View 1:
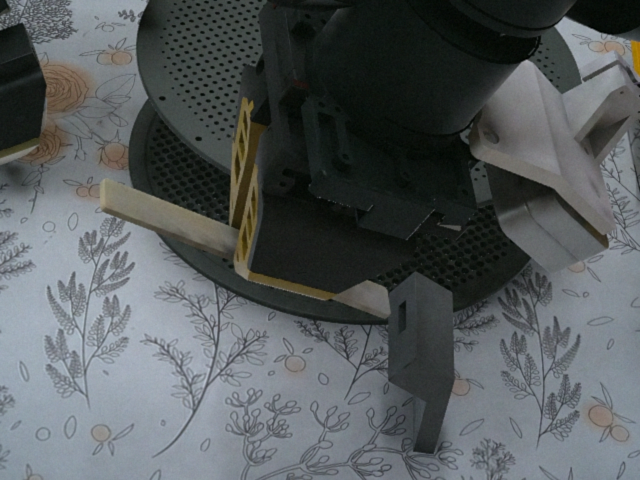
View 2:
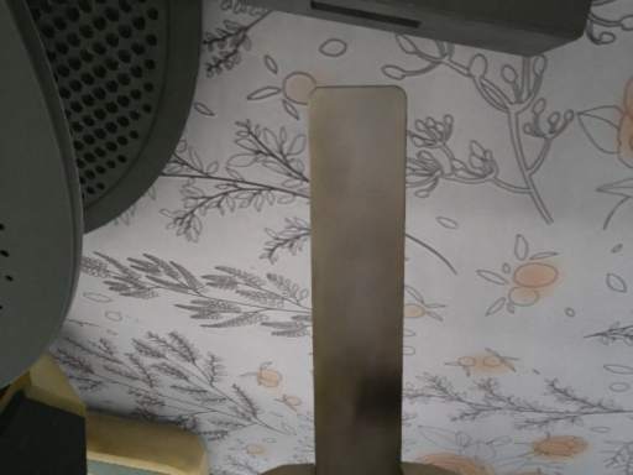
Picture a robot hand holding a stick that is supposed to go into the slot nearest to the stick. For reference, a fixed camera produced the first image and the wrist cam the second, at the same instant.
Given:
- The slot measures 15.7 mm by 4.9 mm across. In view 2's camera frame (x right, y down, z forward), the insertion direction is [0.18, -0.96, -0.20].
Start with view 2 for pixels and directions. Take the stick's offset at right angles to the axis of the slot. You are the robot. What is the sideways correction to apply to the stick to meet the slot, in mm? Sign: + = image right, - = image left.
-0.7 mm
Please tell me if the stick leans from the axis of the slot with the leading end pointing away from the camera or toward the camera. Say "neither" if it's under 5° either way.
neither
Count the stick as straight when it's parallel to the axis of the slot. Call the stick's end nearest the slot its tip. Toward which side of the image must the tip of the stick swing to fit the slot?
Right
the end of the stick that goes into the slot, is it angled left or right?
left
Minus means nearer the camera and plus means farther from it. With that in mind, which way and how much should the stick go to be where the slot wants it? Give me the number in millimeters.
+2.7 mm
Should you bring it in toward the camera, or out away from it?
Out away from it
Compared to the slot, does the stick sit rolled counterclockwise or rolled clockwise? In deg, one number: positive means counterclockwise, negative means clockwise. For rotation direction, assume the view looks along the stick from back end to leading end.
-2
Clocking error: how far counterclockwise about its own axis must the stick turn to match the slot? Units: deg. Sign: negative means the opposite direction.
2
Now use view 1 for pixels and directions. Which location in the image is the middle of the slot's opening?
(402, 317)
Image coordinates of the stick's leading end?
(387, 303)
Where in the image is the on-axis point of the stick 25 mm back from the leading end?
(337, 284)
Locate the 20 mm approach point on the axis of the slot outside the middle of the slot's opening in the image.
(362, 294)
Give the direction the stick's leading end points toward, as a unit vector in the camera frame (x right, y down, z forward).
[0.78, 0.31, 0.54]
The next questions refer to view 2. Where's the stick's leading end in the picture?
(356, 86)
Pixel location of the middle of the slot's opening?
(365, 15)
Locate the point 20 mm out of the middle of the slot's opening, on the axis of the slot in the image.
(338, 156)
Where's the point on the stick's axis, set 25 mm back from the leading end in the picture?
(357, 260)
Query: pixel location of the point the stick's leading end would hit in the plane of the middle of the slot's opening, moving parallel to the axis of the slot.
(371, 11)
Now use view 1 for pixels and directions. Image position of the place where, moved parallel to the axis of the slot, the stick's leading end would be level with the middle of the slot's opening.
(406, 314)
